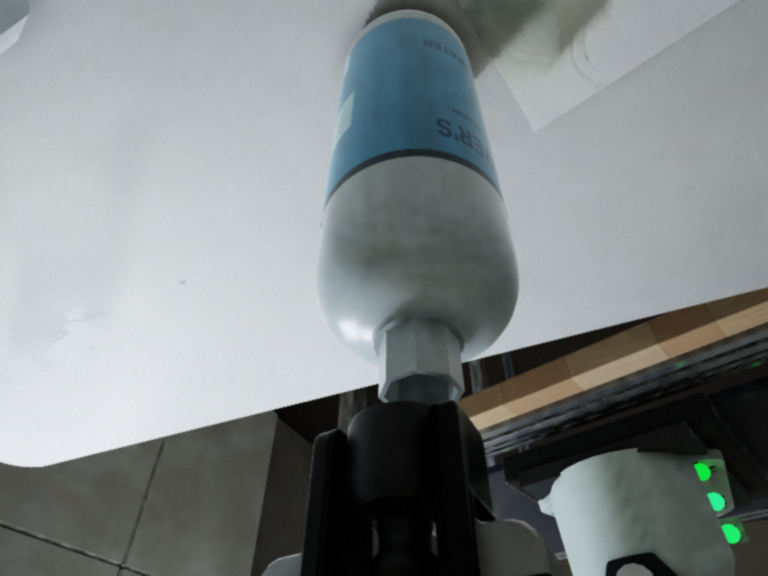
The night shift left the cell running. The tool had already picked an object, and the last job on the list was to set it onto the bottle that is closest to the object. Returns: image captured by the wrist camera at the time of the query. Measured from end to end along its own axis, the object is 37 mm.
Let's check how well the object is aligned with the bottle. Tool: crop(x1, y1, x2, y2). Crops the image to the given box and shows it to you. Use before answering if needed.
crop(290, 256, 610, 576)
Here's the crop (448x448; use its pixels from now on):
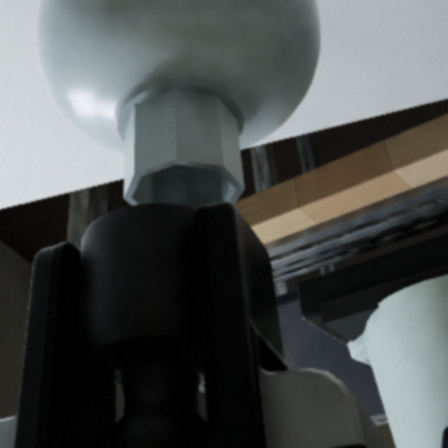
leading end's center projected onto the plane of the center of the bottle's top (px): (156, 205)
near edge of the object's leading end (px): (154, 199)
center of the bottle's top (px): (183, 193)
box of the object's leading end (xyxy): [82, 199, 231, 273]
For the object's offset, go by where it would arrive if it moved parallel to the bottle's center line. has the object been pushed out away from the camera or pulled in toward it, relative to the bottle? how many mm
pushed out away from the camera, 4.0 mm
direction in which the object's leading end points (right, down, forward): [0.00, -0.73, 0.69]
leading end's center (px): (156, 239)
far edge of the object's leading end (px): (158, 273)
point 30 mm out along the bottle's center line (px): (191, 358)
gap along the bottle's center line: 7.1 mm
